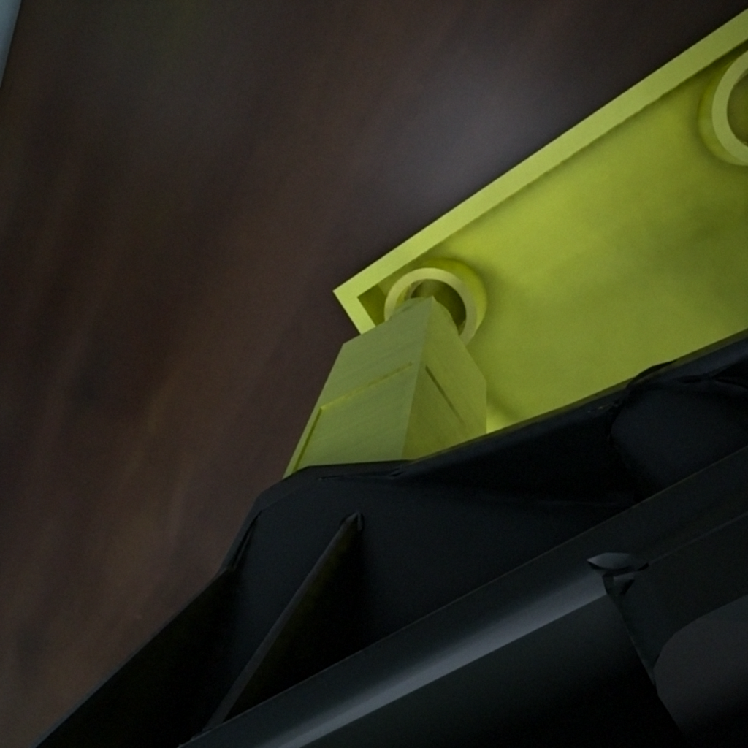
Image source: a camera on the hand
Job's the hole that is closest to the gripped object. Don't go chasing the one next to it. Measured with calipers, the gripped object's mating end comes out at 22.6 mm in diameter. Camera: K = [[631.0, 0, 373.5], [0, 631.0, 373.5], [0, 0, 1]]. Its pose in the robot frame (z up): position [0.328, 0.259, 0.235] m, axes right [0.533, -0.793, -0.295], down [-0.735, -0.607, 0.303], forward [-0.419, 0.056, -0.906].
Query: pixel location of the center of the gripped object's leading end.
(421, 326)
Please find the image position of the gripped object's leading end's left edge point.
(389, 325)
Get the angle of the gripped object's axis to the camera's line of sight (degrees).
24.3°
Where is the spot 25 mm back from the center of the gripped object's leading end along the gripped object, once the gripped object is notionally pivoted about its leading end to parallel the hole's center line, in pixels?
(401, 346)
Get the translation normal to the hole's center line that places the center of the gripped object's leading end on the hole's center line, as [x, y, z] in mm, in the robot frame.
[0.6, 0.5, 0.0]
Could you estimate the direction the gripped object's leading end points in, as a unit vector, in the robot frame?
[0.06, 0.21, -0.98]
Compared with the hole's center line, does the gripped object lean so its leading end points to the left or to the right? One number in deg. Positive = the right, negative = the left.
-8.2
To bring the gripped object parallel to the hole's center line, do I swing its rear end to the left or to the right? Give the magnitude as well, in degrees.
Left, 8.2°
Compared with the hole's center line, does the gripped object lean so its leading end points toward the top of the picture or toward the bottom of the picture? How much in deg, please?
Up, 9.8°
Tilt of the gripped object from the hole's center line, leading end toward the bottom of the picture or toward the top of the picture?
Up
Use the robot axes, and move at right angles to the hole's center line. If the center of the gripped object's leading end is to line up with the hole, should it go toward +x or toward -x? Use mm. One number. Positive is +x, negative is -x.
+0.6
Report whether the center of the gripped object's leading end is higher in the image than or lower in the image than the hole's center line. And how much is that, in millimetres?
Lower, 0.8 mm
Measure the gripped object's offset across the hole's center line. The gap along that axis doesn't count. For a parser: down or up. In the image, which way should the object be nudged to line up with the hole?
up
